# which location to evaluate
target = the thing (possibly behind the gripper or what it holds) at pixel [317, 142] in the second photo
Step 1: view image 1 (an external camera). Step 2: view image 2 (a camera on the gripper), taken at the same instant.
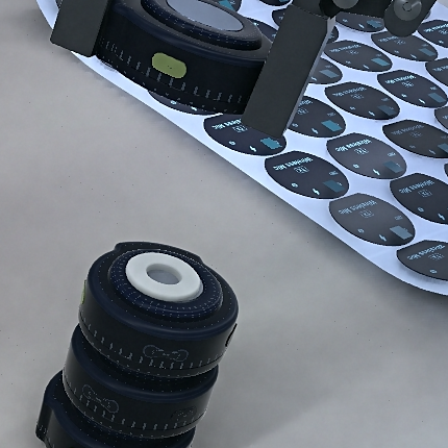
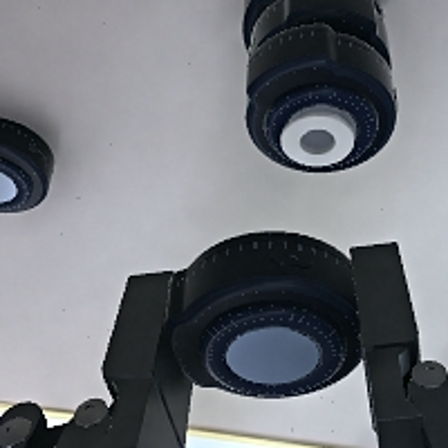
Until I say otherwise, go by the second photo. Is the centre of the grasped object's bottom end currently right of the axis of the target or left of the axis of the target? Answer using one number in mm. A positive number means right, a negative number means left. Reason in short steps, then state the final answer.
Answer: Leading end at [266, 295], target at [317, 142]
Gap along the axis ≈ 36.6 mm
Pushed straight on, it lands at [272, 131]
Its miss has a component of 45.5 px left
Scale that way ≈ 5.25 px/mm
Offset = 45.5 / 5.25 = 8.7 mm
=> -8.7
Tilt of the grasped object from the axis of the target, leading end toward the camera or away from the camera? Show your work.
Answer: If it were straight, the grasped object would be seen about 57° from end-on
It's seen about 49° from end-on
Its tail end leans 57 - 49 = 8° toward the camera, so its leading end points away from the camera
=> Away
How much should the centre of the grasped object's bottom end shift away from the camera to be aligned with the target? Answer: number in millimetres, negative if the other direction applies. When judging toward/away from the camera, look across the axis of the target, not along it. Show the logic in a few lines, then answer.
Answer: The second photo: leading end at [266, 295], target at [317, 142]
The first photo: leading end at [177, 75], target at [164, 272]
Let g be the gap along the axis, d the offset away from the second photo's camera, and s the offset to the right in the second photo
s ≈ -8.7 mm
In the second photo it looks 24.0 mm out along the axis: 0.72 g + 0.7 d + 0.03 s = 24.0
In the first photo it looks 33.8 mm out along the axis: 0.85 g - 0.51 d - 0.14 s = 33.8
Solving: g = 36.6 mm, d = -2.9 mm
=> 2.9
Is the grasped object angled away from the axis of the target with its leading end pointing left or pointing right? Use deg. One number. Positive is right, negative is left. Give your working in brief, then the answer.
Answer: Leading end at [266, 295]
10 mm back along its center line: [266, 346]
If it were straight, that would be at [264, 351]
The difference has a component of 2.0 px right
At about 6.64 px/mm, that's 2.0 / 6.64 = 0.3 mm
Its tail end leans asin(0.3 / 10) = 2° that way, so its leading end points left
=> -2
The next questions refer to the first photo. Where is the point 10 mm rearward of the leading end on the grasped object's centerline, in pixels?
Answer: [195, 22]
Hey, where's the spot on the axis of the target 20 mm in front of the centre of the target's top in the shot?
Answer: [190, 181]
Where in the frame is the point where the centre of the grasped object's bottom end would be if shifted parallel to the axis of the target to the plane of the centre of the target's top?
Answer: [129, 247]
